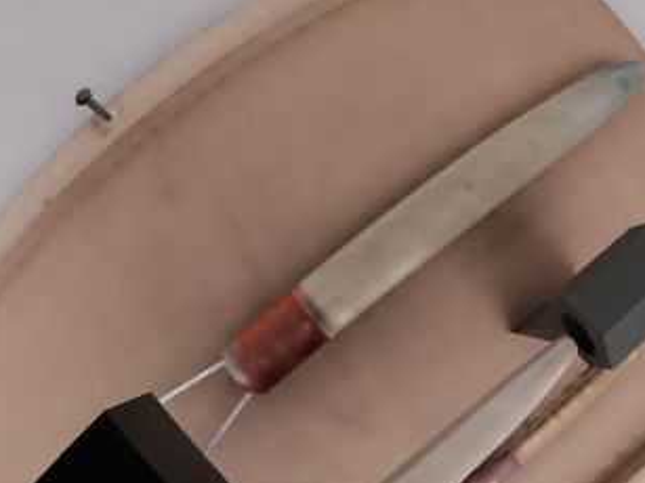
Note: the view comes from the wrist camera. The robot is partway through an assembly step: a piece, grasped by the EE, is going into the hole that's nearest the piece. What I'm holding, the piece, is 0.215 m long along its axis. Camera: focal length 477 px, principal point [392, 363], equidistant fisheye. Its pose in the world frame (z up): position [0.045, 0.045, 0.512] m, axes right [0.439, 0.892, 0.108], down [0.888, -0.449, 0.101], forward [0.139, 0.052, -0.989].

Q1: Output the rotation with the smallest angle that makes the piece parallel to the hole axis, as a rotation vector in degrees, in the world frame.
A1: [8, 2, 0]
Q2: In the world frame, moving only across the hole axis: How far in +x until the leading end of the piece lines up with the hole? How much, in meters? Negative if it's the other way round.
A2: -0.0005
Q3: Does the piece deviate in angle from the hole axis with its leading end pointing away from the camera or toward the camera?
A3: away
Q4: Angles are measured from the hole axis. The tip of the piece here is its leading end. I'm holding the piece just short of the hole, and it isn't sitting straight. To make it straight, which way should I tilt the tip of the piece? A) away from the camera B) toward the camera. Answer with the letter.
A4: B
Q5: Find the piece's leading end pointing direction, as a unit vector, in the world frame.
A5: [-0.21, 0.97, -0.14]
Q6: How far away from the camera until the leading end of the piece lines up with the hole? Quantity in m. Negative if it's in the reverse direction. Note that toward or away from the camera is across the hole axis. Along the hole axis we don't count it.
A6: -0.0005
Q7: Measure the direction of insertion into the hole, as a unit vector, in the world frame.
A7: [-0.21, 0.98, 0.00]
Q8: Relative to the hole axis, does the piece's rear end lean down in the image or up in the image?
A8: down
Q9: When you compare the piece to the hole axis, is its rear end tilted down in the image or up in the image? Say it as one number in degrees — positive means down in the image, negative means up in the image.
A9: 3
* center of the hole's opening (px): [578, 334]
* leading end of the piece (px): [571, 342]
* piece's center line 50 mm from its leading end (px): [446, 460]
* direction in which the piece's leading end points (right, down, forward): [0.75, -0.64, 0.16]
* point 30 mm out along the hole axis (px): [502, 400]
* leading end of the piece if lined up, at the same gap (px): [571, 341]
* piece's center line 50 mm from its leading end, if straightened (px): [439, 454]
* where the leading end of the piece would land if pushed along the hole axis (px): [578, 336]
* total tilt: 8°
